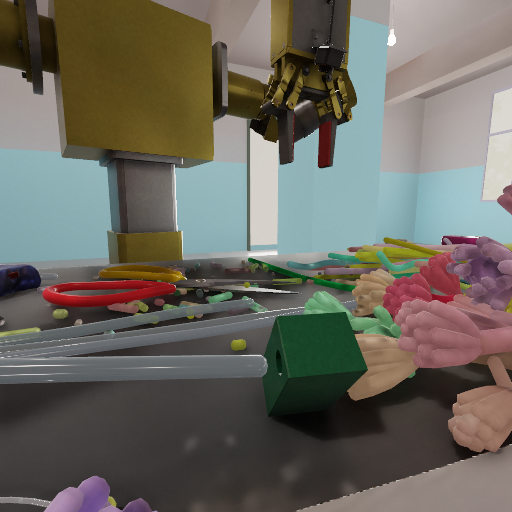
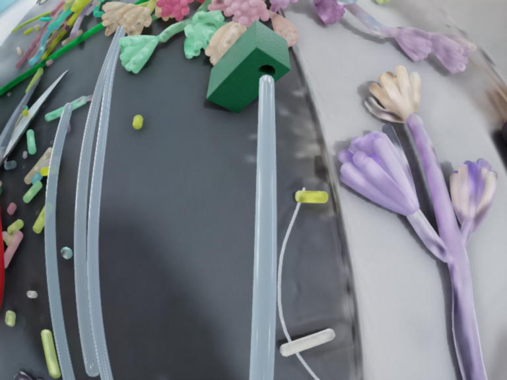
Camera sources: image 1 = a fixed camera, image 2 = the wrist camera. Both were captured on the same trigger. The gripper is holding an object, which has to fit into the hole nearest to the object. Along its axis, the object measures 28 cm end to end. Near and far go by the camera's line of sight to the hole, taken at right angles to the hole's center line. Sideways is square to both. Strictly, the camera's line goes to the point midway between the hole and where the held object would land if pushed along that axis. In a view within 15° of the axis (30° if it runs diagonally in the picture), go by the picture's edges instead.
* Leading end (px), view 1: (267, 365)
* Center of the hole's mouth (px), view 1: (278, 362)
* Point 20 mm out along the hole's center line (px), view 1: (218, 367)
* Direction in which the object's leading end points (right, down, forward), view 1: [0.98, 0.04, 0.17]
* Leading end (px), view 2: (266, 77)
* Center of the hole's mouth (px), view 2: (266, 71)
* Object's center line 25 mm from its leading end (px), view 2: (266, 116)
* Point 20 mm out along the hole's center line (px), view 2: (267, 101)
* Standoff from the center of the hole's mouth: 3.8 mm
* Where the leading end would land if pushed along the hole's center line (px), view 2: (266, 72)
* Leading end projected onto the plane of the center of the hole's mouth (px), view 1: (278, 364)
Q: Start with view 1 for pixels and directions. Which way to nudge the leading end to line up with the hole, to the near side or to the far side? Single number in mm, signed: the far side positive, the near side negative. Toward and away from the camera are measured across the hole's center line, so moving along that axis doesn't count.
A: -0.5
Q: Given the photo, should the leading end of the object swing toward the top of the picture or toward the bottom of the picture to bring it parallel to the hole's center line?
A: Up
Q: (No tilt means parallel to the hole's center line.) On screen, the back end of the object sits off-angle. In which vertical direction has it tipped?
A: Up
